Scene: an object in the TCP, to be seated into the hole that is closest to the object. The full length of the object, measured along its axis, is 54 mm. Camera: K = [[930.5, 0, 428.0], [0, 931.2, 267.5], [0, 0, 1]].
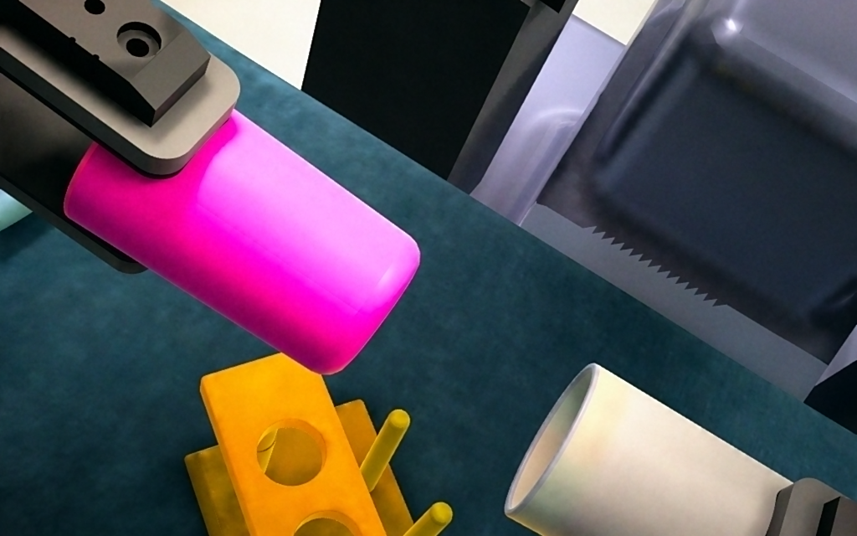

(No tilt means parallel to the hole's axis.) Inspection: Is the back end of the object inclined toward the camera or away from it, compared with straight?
The back end is inclined 7° toward the camera.
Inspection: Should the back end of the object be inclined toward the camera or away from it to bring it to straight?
The back end should be inclined 7° away from the camera.
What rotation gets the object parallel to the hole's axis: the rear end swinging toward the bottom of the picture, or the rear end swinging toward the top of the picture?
down
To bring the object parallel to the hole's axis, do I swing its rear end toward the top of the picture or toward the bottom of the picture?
down
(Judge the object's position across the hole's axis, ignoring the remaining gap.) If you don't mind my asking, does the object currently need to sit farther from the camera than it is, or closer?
farther
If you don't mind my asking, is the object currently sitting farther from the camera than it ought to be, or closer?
closer
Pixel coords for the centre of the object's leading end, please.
(380, 317)
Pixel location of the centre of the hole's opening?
(549, 437)
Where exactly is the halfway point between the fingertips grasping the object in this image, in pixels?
(156, 167)
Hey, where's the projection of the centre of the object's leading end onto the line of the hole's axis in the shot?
(379, 334)
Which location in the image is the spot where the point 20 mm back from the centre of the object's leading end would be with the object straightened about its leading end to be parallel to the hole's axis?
(286, 259)
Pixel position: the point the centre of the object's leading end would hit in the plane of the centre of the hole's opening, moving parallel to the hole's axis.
(577, 436)
